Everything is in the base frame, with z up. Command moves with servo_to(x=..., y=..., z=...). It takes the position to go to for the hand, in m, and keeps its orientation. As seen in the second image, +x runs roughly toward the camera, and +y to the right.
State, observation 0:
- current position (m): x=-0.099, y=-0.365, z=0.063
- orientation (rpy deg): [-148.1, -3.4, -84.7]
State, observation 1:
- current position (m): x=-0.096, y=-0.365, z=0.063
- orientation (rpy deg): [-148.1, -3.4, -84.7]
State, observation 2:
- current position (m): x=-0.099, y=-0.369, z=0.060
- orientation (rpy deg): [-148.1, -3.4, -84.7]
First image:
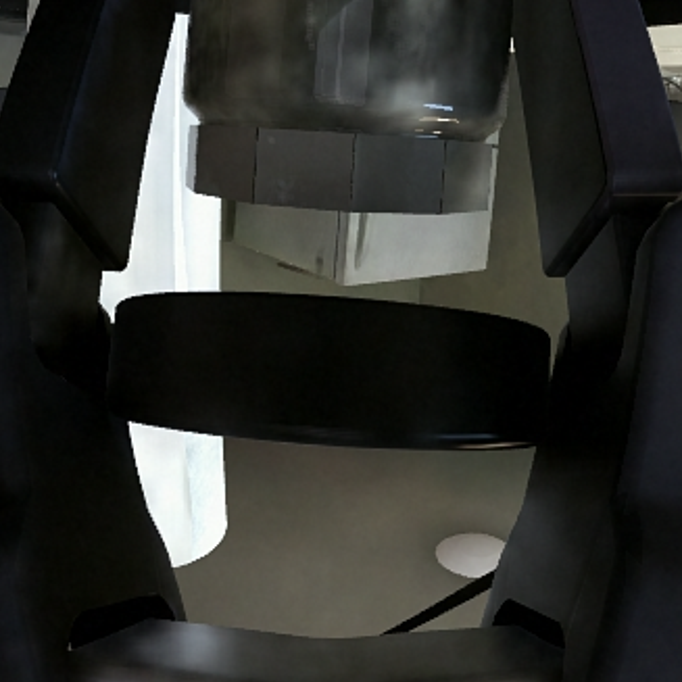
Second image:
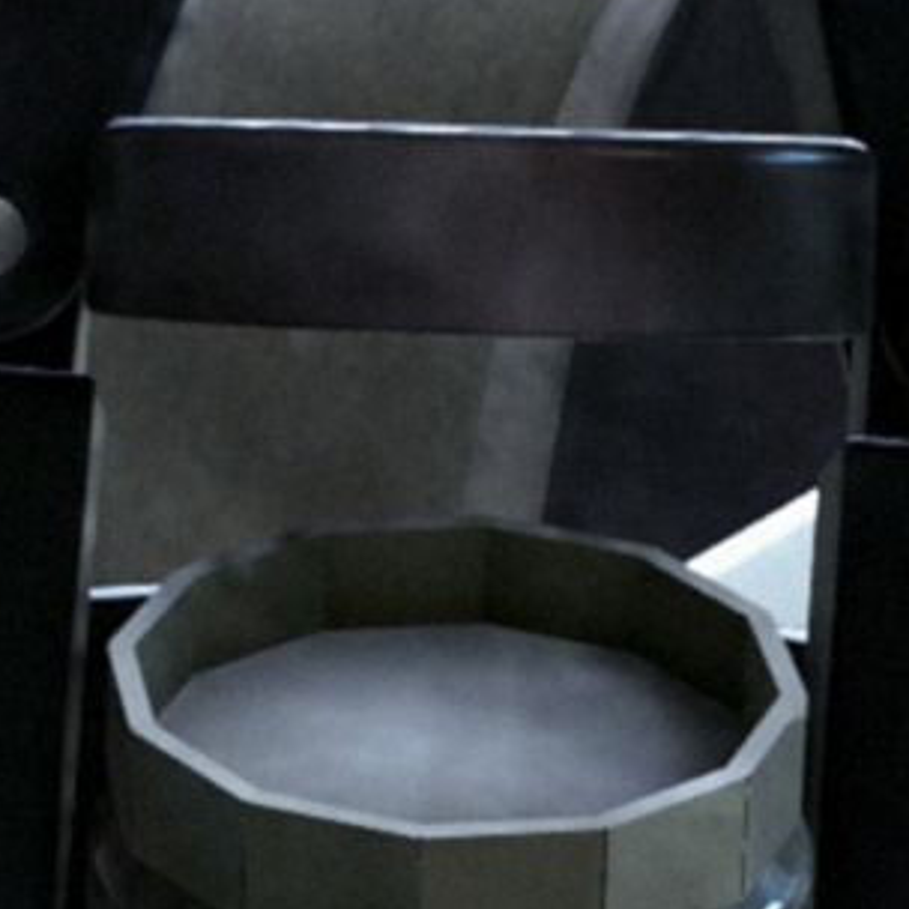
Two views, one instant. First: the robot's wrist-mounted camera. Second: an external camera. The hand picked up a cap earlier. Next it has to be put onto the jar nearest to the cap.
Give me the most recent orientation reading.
[-148.1, -3.4, -84.7]
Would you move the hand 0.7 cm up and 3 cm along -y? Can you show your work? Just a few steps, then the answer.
Now at x=-0.099, y=-0.369, z=0.060
Move by x=0.000, y=-0.030, z=0.007
x: -0.099 + 0.000 = -0.099
y: -0.369 - 0.030 = -0.399
z: 0.060 + 0.007 = 0.067
Answer: servo_to(x=-0.099, y=-0.399, z=0.067)
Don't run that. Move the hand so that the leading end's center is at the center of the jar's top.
servo_to(x=-0.081, y=-0.368, z=0.047)
